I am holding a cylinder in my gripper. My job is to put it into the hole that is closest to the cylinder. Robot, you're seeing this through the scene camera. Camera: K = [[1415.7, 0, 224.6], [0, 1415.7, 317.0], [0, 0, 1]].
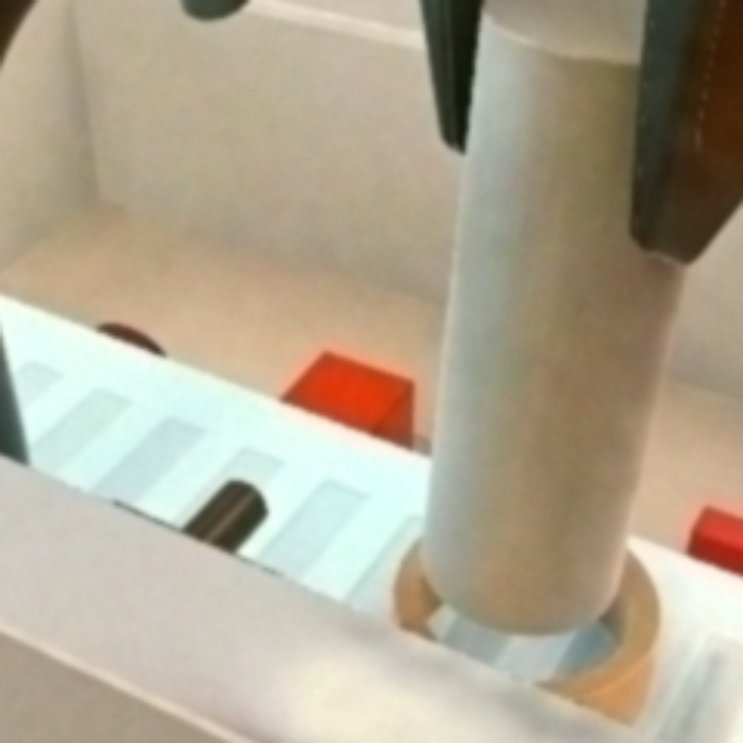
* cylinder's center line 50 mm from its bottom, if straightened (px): (541, 294)
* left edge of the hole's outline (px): (418, 582)
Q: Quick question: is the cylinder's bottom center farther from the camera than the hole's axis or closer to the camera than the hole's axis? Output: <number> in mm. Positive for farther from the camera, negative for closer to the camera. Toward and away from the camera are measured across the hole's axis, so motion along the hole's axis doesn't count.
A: -1.1
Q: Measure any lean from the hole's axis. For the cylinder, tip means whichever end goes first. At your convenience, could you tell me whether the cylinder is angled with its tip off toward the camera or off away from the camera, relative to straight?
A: Toward
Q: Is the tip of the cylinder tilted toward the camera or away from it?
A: toward
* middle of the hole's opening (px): (525, 595)
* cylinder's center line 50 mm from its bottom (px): (564, 287)
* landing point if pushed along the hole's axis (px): (515, 599)
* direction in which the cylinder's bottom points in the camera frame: [-0.01, 0.83, 0.56]
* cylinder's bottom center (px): (518, 566)
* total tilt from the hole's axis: 4 degrees
